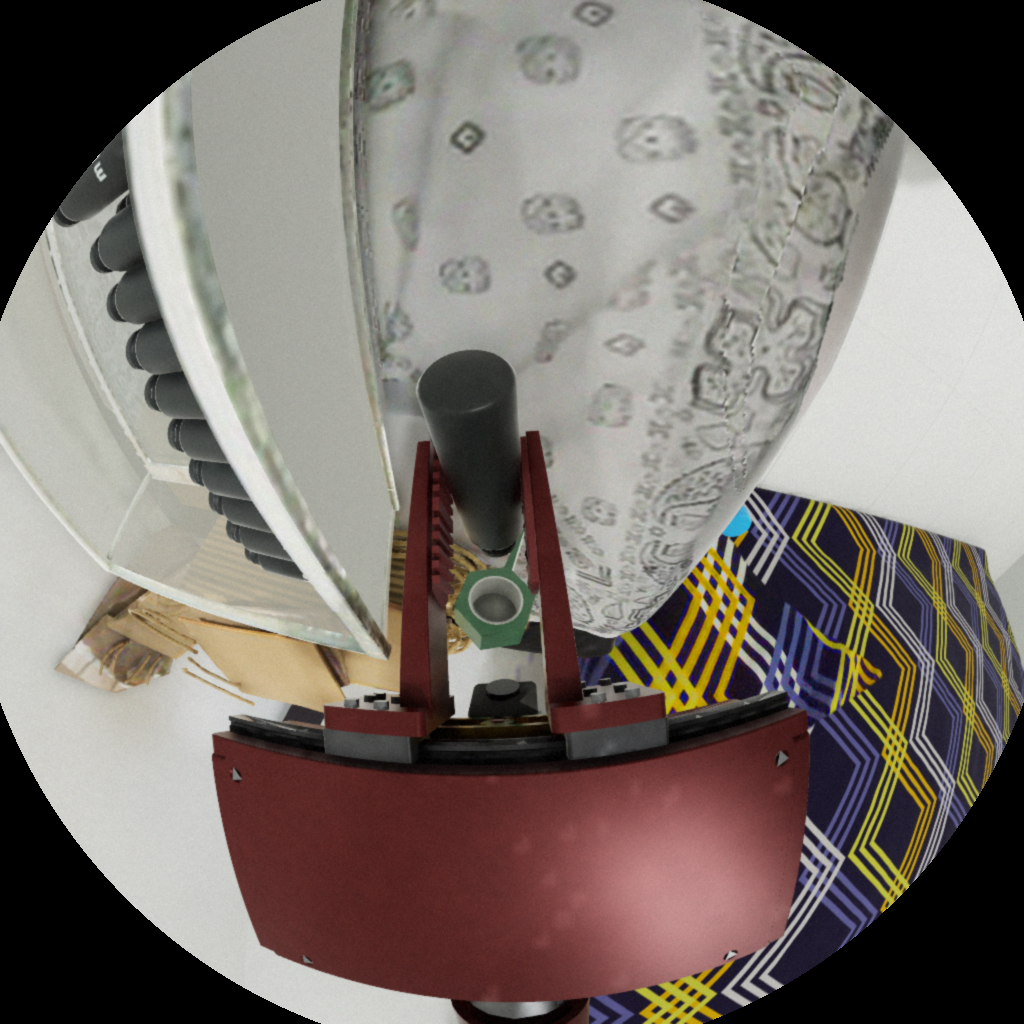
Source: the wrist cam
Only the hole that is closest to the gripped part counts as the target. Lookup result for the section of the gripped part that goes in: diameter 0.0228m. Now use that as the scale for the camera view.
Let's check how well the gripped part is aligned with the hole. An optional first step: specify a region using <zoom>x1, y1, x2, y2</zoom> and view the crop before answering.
<zoom>310, 270, 720, 680</zoom>
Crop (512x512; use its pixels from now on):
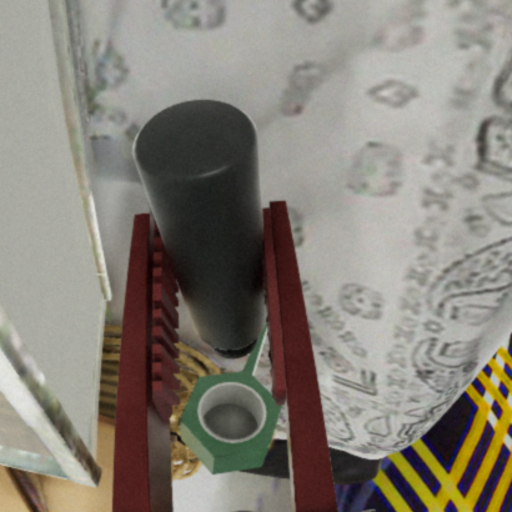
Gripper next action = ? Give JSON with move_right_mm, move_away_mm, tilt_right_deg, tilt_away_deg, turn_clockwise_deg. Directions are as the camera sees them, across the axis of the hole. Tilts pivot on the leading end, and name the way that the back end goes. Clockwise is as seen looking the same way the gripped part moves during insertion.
{"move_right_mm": 3.3, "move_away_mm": -9.7, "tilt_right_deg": 8, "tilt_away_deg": 12, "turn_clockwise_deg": 0}
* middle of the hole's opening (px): [232, 411]
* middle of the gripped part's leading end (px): [233, 336]
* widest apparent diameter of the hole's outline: 62 px
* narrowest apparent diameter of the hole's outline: 55 px
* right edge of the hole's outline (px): [263, 415]
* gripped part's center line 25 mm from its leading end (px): [225, 300]
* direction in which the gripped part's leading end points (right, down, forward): [0.06, 0.49, 0.87]
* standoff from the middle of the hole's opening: 34.9 mm
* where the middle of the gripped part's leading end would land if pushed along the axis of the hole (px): [226, 388]
